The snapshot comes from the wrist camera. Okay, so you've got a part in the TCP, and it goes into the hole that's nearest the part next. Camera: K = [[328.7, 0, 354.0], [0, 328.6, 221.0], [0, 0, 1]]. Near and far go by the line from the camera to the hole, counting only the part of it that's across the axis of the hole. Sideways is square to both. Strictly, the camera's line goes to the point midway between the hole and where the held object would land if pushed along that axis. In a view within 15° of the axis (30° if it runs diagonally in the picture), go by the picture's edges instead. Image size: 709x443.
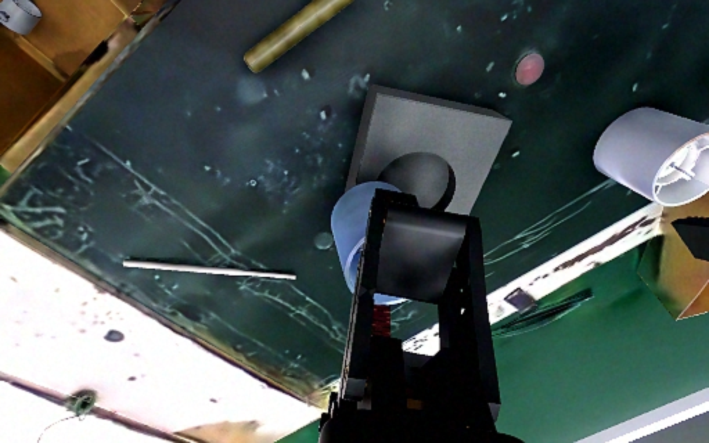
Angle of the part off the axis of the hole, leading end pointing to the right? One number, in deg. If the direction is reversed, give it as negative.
-5.7
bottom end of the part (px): (370,218)
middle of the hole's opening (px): (414,192)
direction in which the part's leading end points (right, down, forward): [-0.21, -0.49, 0.85]
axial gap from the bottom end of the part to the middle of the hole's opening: 12 mm
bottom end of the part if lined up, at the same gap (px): (419,200)
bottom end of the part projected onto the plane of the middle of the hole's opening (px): (368,209)
